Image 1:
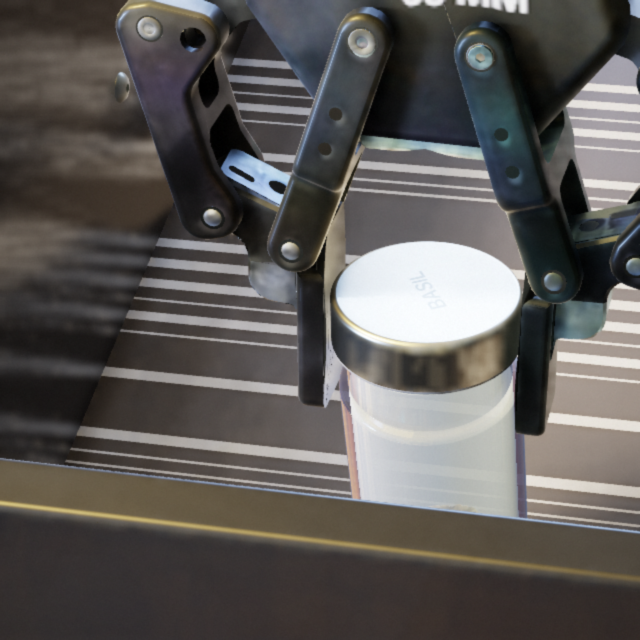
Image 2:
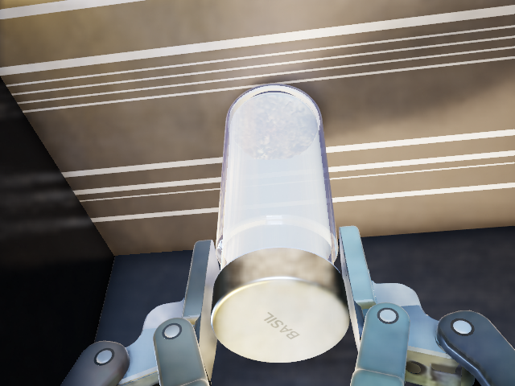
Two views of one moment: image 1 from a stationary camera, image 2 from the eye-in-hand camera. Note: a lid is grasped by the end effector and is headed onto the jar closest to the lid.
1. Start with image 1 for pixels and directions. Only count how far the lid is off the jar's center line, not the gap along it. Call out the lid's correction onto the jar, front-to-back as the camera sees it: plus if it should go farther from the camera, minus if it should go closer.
+1.8 mm

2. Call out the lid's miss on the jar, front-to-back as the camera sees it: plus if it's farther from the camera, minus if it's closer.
-1.8 mm

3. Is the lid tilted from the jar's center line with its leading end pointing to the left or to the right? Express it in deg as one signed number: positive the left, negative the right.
4

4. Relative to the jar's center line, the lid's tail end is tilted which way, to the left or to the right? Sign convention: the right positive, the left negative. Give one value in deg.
4

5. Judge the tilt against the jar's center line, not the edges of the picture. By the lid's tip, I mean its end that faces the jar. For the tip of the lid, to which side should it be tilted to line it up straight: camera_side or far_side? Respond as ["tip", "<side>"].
["tip", "far_side"]

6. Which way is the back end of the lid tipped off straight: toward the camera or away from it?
The back end is tipped away from the camera.

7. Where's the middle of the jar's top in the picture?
[429, 372]

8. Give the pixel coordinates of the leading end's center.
[426, 339]

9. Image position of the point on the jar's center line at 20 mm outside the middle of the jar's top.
[425, 311]

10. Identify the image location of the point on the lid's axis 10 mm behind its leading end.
[426, 304]

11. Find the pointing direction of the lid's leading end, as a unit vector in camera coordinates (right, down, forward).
[0.03, 0.83, 0.56]

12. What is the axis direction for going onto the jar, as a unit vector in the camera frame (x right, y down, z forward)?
[0.09, 0.73, 0.68]

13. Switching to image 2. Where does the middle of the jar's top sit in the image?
[276, 257]

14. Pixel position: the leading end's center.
[278, 291]

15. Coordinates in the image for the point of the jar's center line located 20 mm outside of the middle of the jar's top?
[278, 308]

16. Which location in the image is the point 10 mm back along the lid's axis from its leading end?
[279, 315]

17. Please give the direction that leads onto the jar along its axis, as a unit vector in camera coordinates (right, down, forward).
[0.01, -0.75, 0.66]

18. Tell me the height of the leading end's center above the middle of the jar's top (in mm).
12.7 mm

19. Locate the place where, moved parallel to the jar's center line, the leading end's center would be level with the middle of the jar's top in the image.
[278, 260]

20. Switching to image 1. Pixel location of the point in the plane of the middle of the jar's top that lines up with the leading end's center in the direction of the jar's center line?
[429, 377]
